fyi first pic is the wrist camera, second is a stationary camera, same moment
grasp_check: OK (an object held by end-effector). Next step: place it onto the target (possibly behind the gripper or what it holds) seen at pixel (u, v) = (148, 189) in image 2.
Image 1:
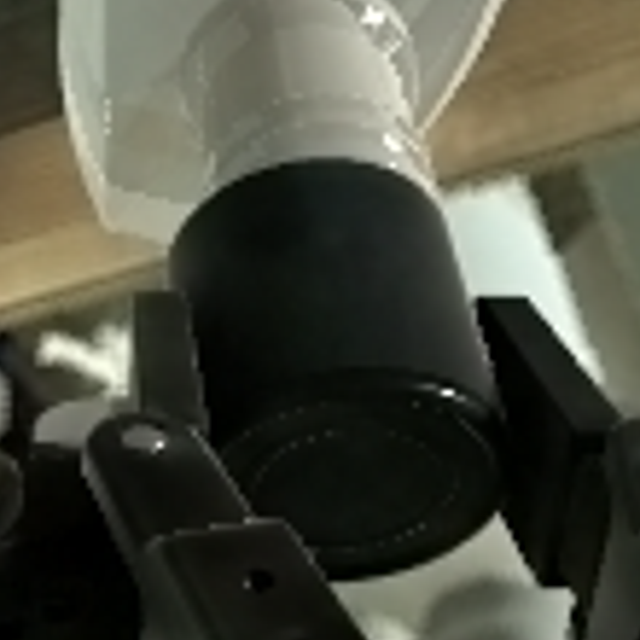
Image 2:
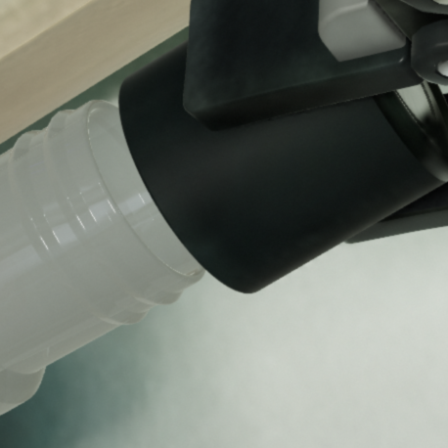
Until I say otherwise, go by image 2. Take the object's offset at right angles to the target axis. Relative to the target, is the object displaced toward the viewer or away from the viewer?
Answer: Away from the viewer
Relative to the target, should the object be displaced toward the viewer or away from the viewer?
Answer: Toward the viewer
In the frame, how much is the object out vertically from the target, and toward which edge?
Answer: 3.0 mm, toward the bottom edge
